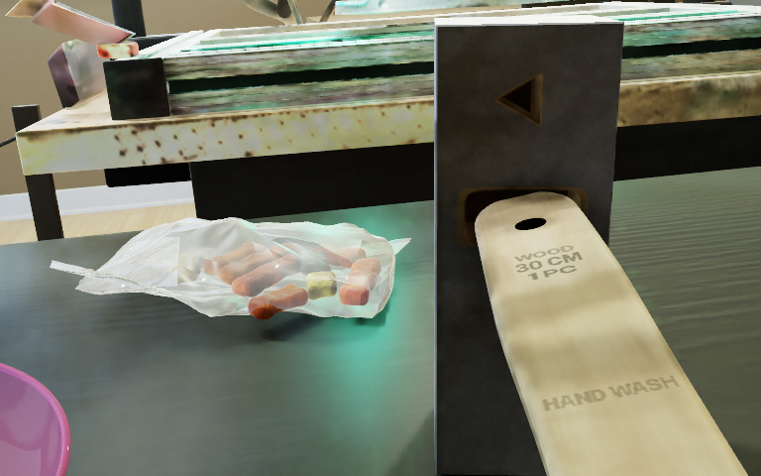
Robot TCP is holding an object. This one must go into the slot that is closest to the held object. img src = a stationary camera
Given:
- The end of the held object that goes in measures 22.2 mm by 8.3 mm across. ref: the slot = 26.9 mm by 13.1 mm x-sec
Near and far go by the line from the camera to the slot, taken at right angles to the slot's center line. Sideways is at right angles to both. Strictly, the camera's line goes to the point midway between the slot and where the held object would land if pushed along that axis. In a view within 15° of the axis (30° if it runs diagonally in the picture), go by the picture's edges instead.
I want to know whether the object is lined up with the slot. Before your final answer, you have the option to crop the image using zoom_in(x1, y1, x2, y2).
zoom_in(350, 100, 630, 380)
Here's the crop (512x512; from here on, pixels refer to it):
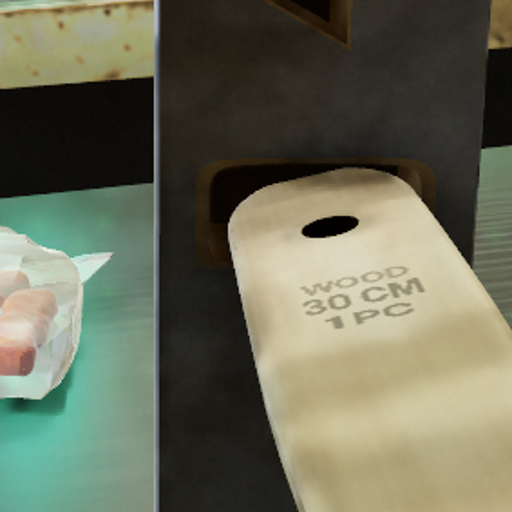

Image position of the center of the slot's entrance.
(314, 213)

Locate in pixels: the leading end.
(310, 202)

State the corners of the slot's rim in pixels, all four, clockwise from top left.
(209, 164), (423, 163), (417, 261), (208, 262)

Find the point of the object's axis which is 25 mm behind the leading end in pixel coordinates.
(339, 263)

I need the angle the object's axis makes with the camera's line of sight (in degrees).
17°

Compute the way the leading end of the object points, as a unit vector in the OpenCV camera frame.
[0.04, -0.30, 0.95]

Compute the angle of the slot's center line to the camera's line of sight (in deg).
17°

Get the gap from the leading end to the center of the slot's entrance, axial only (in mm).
5.1 mm

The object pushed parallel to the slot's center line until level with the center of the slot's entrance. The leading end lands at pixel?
(305, 191)

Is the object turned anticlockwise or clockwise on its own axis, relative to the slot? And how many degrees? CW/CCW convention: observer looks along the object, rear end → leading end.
anticlockwise, 13°

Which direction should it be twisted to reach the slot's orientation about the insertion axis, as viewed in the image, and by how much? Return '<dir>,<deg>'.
clockwise,13

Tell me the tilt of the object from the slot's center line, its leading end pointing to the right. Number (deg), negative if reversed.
-1

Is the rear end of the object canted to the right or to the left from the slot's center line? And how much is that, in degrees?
right, 1°

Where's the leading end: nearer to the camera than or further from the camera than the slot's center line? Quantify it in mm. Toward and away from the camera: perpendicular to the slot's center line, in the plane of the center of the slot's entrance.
nearer, 3.1 mm
